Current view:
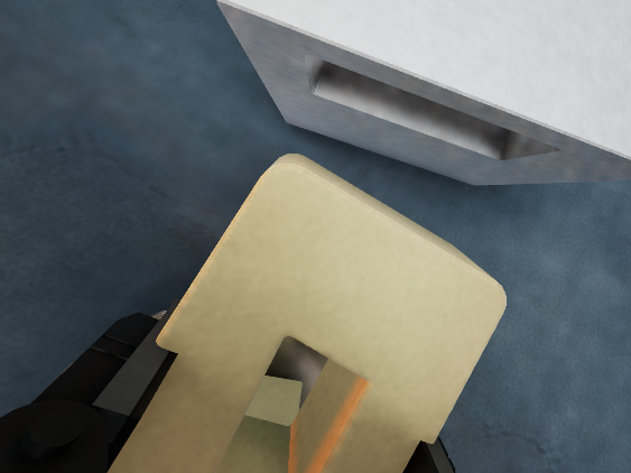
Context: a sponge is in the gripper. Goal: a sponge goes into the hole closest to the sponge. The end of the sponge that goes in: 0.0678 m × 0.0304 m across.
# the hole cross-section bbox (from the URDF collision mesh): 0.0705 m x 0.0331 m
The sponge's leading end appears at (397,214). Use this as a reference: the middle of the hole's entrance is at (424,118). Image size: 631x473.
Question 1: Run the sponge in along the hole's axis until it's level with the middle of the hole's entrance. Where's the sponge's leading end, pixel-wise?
(426,114)
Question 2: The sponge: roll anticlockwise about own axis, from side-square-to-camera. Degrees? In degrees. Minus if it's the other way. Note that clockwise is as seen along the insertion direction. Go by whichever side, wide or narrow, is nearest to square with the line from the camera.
-20
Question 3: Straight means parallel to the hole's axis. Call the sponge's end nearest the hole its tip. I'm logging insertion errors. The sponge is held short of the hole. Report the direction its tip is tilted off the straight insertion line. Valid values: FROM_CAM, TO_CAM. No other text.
TO_CAM
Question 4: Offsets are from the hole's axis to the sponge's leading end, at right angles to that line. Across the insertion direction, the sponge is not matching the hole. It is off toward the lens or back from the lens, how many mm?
Toward the lens, 4.6 mm.
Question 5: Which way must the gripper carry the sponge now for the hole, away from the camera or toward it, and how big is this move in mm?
Away from the camera, 4.6 mm.
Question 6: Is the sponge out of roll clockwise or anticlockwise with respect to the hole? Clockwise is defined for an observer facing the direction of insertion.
clockwise
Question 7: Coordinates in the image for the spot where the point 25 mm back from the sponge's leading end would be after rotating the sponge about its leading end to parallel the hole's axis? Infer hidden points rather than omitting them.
(368,311)
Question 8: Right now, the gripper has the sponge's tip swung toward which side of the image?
Right
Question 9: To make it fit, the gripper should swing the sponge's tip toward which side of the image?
Left
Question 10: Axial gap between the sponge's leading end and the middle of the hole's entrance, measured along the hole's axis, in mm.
29.0 mm
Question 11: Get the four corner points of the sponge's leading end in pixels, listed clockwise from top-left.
(297,148), (459,248), (511,291), (292,157)
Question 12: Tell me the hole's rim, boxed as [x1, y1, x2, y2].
[303, 52, 563, 160]
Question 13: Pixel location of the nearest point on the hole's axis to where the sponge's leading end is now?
(396,214)
